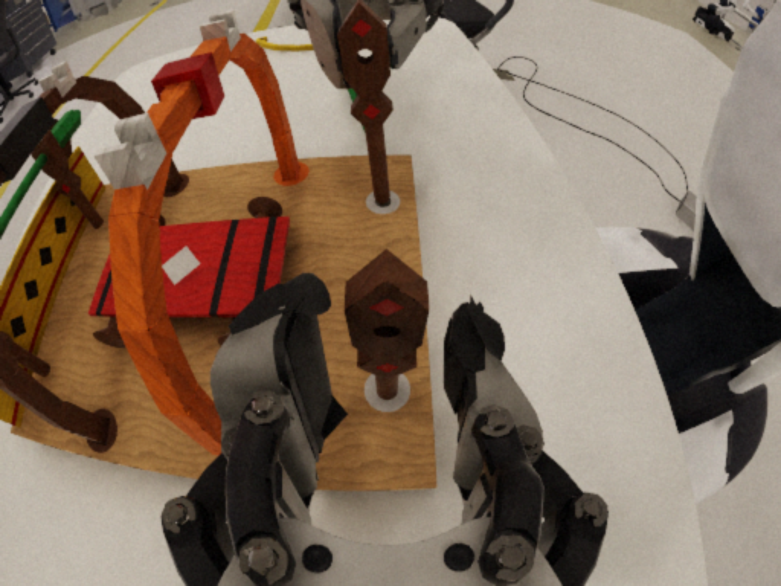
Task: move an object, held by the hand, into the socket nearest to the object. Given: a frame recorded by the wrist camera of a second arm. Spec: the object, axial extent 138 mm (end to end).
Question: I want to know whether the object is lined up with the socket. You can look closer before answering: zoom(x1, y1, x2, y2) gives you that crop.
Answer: zoom(310, 90, 470, 250)
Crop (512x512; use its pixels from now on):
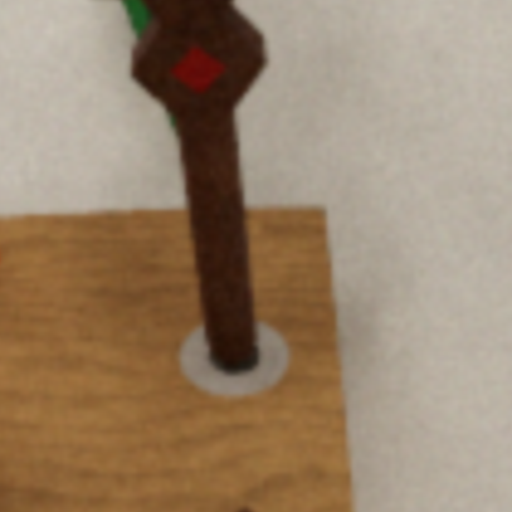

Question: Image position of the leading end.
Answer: (233, 350)

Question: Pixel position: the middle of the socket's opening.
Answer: (234, 355)

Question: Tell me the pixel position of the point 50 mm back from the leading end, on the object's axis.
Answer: (211, 163)

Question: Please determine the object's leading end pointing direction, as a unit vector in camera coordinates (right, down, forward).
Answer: [0.07, 0.53, 0.85]

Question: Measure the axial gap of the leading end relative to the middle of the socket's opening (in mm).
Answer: 1.8 mm

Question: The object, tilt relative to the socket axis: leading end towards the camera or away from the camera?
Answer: towards

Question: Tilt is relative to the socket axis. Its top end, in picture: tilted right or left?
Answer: left

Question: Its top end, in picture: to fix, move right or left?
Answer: right
